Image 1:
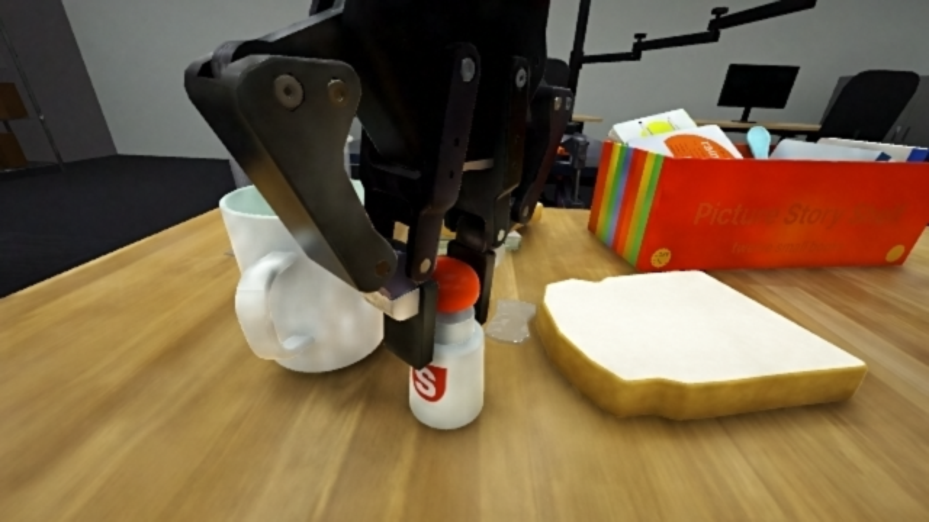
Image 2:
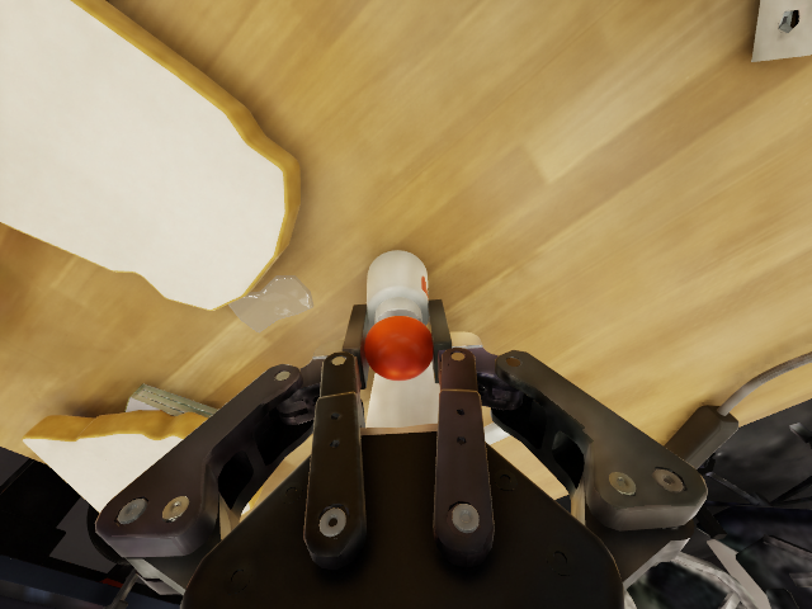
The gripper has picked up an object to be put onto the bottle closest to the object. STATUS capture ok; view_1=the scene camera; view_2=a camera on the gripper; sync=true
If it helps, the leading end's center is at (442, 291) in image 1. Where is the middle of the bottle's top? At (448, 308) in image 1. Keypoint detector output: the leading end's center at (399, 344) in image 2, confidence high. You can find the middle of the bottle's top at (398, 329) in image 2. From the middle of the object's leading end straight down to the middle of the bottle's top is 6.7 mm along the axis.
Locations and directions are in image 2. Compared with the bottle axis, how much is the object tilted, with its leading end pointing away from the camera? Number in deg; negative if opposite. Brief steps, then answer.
Leading end at (399, 344)
10 mm back along its center line: (399, 358)
If it were straight, that would be at (399, 360)
The difference has a component of 1.5 px towards the camera
At about 1.86 px/mm, that's 1.5 / 1.86 = 0.8 mm
Its tail end leans asin(0.8 / 10) = 5° that way, so its leading end points away from the camera
=> 5

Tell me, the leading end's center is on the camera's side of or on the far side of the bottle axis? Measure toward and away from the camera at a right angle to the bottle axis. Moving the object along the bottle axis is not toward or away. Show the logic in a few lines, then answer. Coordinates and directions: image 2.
Image 2: leading end at (399, 344), bottle at (398, 329)
Image 1: leading end at (442, 291), bottle at (448, 308)
Let g be the gap along the axis, d the offset away from image 2's camera, and s the offset to the right in image 2
s ≈ 0.1 mm
In image 2 it looks 6.7 mm out along the axis: 0.59 g + 0.8 d = 6.7
In image 1 it looks 6.9 mm out along the axis: 0.84 g + 0.37 d - 0.39 s = 6.9
Solving: g = 6.8 mm, d = 3.4 mm
=> far side
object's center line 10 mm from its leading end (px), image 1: (444, 270)
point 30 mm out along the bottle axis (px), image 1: (449, 240)
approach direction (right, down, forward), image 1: [-0.04, 0.90, 0.42]
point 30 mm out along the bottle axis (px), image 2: (400, 377)
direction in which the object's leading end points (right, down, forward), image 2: [-0.02, -0.46, 0.89]
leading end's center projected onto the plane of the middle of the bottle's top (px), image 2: (399, 335)
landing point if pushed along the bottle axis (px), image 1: (442, 305)

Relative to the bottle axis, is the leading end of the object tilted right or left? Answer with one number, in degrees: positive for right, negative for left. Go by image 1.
-4
